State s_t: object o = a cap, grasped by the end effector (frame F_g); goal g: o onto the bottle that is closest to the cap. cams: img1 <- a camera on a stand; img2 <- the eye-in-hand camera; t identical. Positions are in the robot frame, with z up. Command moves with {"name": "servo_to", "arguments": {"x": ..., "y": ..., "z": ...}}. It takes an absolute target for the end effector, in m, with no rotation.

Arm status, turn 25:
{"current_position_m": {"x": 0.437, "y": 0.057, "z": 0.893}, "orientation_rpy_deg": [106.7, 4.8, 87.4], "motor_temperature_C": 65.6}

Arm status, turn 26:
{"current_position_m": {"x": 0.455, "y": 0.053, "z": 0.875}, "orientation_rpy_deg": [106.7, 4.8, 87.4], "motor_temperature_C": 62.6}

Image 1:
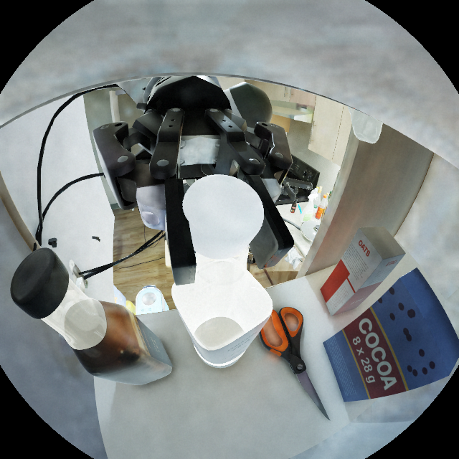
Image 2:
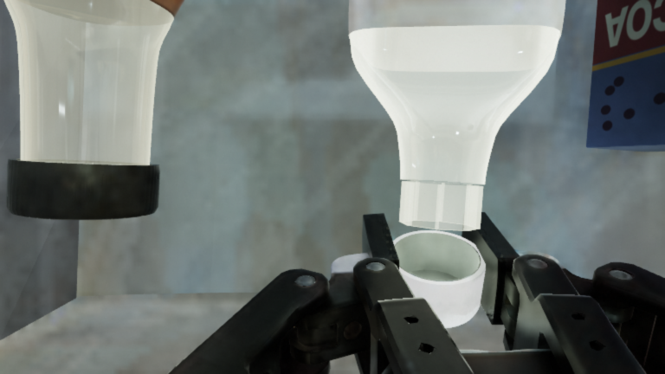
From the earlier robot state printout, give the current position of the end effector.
{"x": 0.455, "y": 0.053, "z": 0.875}
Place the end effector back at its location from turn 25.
{"name": "servo_to", "arguments": {"x": 0.437, "y": 0.057, "z": 0.893}}
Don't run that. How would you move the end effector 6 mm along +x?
{"name": "servo_to", "arguments": {"x": 0.461, "y": 0.053, "z": 0.875}}
